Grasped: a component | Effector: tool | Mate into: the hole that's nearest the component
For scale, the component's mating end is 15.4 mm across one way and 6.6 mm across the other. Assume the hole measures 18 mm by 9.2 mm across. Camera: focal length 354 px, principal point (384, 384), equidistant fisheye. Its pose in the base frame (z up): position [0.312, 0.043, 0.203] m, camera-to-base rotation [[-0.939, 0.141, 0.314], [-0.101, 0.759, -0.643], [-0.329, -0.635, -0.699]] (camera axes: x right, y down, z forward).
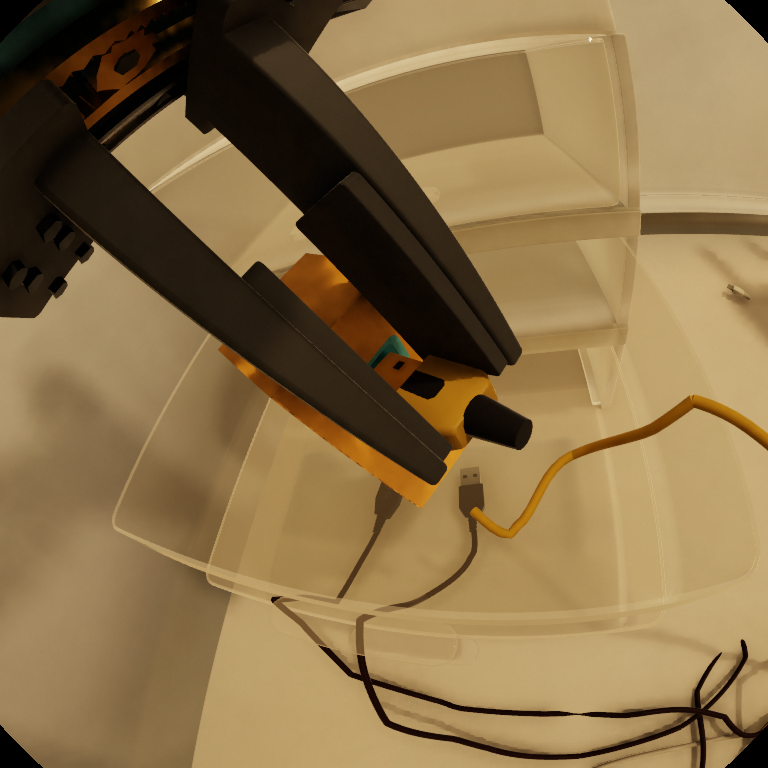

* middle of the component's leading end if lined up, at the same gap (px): (383, 383)
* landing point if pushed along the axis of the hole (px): (370, 371)
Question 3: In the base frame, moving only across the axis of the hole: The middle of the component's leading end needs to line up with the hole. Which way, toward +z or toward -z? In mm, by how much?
3.3 mm -z
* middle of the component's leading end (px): (377, 375)
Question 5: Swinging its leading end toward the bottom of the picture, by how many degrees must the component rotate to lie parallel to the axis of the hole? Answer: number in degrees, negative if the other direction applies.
-3
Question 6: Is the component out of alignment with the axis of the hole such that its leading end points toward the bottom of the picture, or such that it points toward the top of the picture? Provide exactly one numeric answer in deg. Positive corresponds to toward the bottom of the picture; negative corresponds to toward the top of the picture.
3
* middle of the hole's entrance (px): (376, 379)
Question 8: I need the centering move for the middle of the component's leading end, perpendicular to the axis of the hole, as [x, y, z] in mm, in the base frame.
[-0.2, -0.3, -3.3]
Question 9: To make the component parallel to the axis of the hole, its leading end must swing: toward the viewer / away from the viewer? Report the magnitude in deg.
9° toward
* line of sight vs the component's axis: 40°
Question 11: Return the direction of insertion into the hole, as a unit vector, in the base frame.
[0.79, -0.61, 0.00]
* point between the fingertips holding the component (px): (438, 399)
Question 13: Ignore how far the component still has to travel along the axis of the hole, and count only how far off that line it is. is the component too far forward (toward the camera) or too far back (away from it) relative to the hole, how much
too far forward, 3.2 mm
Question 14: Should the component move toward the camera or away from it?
away
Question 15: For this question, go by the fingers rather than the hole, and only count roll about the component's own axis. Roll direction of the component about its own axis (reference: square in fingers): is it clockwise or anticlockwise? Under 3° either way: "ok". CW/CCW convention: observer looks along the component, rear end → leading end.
clockwise
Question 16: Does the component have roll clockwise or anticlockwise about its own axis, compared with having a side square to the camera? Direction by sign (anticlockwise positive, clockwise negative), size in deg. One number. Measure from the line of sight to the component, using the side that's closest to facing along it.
-26
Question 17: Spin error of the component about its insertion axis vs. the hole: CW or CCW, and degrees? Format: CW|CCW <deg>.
CW 6
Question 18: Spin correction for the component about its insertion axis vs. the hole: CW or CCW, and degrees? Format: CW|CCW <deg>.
CCW 6
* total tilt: 10°
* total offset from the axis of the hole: 3.4 mm
